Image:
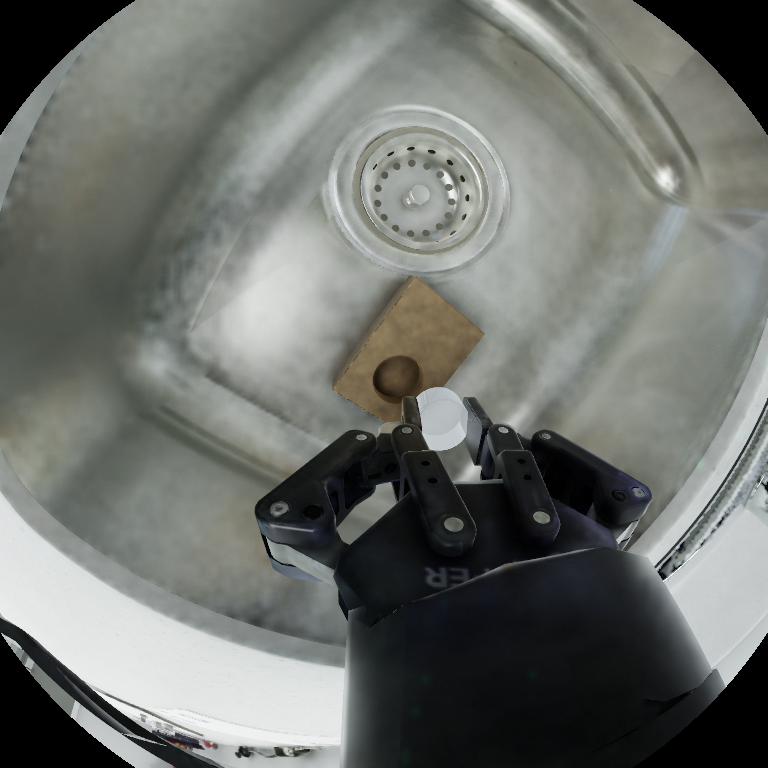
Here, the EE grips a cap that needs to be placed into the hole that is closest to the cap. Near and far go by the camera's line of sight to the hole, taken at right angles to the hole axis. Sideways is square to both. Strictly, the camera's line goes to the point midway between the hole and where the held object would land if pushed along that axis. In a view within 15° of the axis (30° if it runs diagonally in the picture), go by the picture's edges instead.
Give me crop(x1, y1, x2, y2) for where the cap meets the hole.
crop(340, 320, 510, 490)
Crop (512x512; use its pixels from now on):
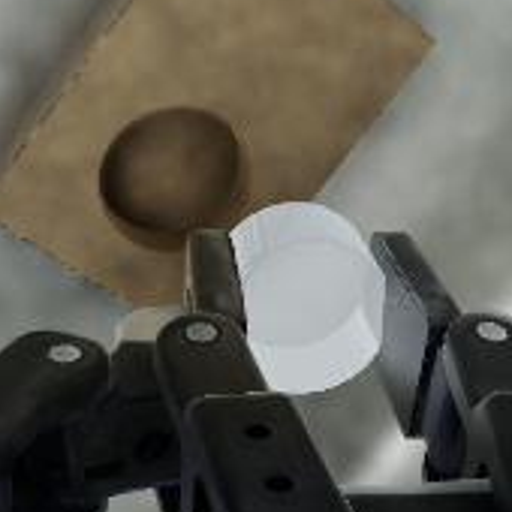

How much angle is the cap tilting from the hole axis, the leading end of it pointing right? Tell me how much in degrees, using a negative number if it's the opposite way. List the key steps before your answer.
Leading end at (291, 277)
10 mm back along its center line: (300, 300)
If it were straight, that would be at (307, 302)
The difference has a component of 5.1 px left
At about 5.66 px/mm, that's 5.1 / 5.66 = 0.9 mm
Its tail end leans asin(0.9 / 10) = 5° that way, so its leading end points right
Final answer: 5

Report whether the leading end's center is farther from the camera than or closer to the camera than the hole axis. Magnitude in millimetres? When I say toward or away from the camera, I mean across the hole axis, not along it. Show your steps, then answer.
Leading end at (291, 277), hole at (175, 181)
Gap along the axis ≈ 21.9 mm
Pushed straight in, it lands at (261, 230)
Its miss has a component of 85.3 px farther from the camera
Scale that way ≈ 4.46 px/mm
Offset = 85.3 / 4.46 = 19.1 mm
Final answer: farther, 19.1 mm

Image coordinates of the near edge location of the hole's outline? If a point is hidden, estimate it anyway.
(138, 117)

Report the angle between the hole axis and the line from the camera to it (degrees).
23 degrees

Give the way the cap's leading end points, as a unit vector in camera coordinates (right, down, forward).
[0.00, -0.32, 0.95]

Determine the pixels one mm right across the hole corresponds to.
5.0

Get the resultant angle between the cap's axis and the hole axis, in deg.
8 degrees
